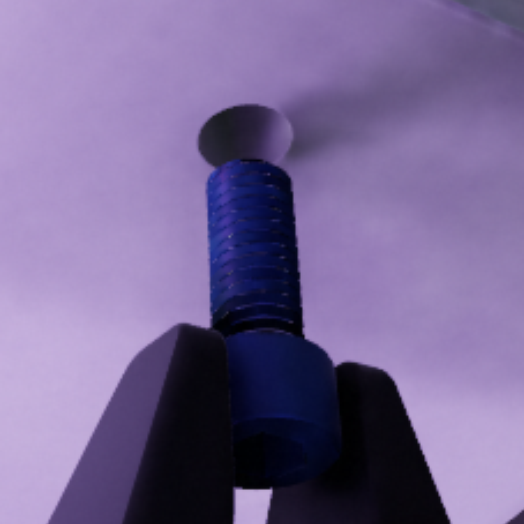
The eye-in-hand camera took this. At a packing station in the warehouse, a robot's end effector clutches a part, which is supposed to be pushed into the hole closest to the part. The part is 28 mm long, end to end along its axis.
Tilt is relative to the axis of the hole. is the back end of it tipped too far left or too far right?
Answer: left
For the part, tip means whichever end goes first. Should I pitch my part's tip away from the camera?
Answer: Yes.
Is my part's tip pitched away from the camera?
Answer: No.
